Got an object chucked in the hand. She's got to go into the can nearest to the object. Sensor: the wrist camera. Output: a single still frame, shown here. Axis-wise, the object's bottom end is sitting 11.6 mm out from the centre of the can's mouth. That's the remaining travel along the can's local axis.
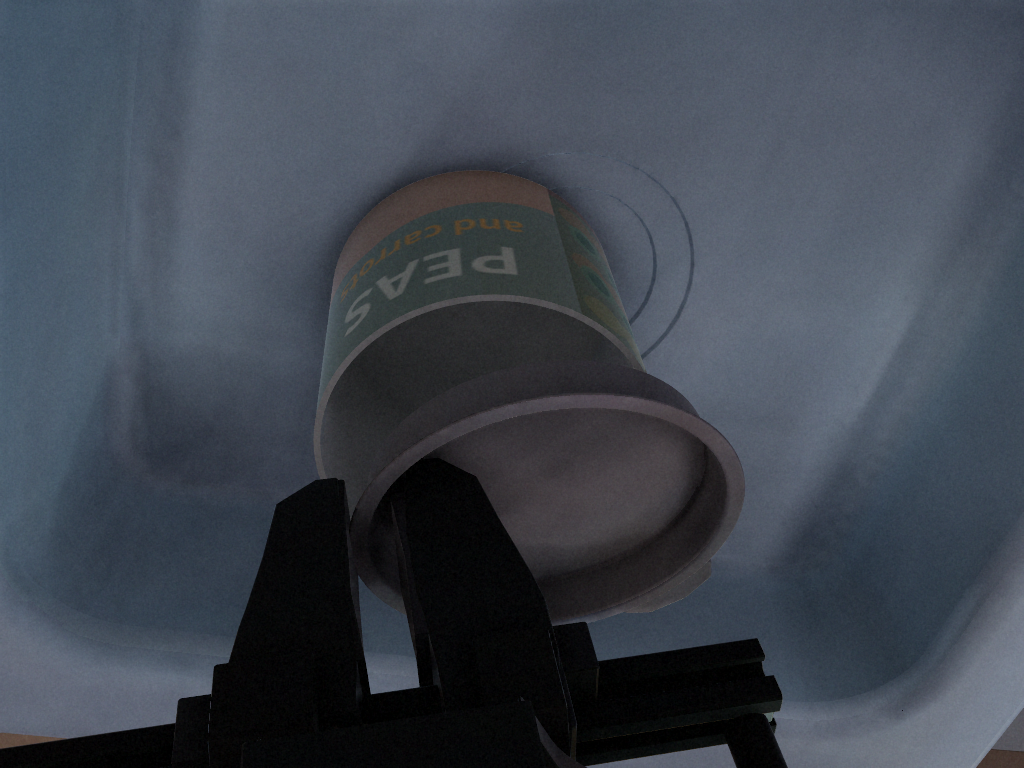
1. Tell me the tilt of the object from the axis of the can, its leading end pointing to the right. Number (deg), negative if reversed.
-2.6
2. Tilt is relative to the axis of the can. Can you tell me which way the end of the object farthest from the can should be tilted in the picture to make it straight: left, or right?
Left
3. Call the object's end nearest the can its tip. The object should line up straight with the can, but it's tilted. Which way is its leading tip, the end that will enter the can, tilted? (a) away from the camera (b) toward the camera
b
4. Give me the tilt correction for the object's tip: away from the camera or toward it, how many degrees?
Away from the camera, 13.6°
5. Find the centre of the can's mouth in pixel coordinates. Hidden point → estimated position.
(488, 446)
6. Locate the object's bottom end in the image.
(539, 481)
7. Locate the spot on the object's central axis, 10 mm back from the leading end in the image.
(549, 528)
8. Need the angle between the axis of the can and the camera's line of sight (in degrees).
37.1 deg
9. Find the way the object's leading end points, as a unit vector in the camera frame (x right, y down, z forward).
[-0.15, -0.72, 0.67]
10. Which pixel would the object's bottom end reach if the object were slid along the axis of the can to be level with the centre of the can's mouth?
(532, 441)
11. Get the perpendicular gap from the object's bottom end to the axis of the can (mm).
8.2 mm
